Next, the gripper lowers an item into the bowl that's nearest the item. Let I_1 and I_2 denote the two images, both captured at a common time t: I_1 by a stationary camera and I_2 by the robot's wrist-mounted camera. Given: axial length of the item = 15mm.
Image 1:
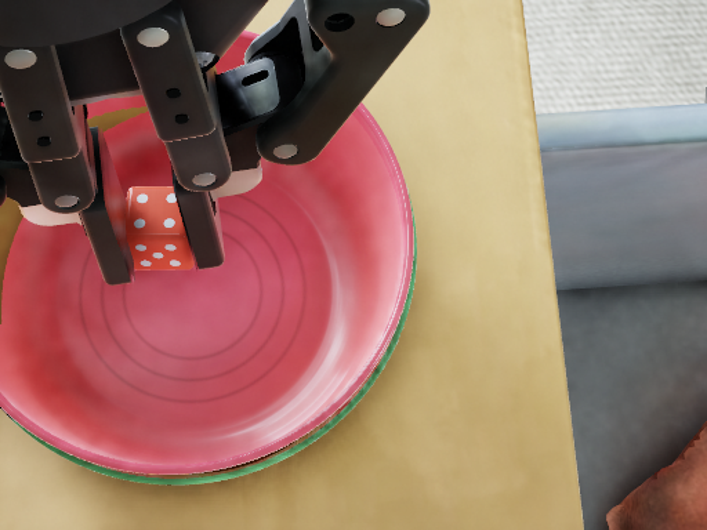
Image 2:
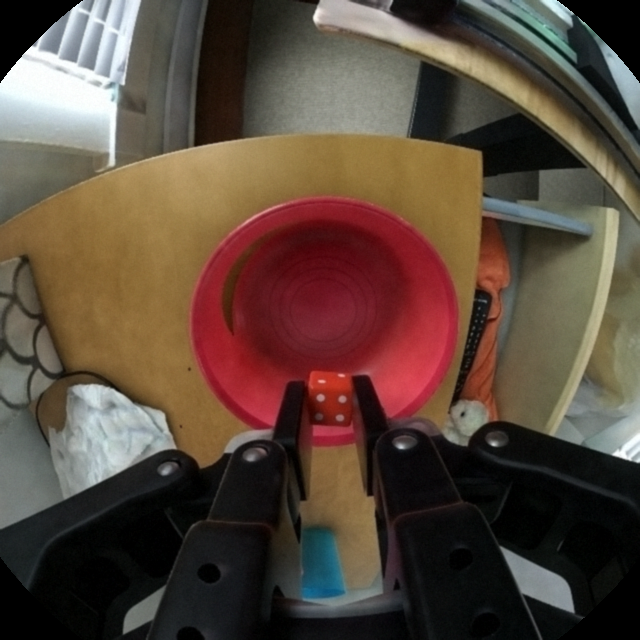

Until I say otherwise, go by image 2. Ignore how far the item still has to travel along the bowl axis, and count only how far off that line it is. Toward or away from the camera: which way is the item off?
Away from the camera
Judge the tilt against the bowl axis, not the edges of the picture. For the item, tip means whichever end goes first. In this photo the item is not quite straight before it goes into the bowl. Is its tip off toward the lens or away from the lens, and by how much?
Away from the lens, 13°
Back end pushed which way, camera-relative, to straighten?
Away from the camera.
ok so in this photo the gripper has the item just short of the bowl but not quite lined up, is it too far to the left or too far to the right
too far to the left
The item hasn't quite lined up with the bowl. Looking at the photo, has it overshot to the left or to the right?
It has overshot to the left.
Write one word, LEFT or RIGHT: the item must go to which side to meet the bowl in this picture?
RIGHT
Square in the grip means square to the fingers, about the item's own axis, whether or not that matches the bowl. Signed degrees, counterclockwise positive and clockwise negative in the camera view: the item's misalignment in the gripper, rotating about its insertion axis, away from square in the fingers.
-10°
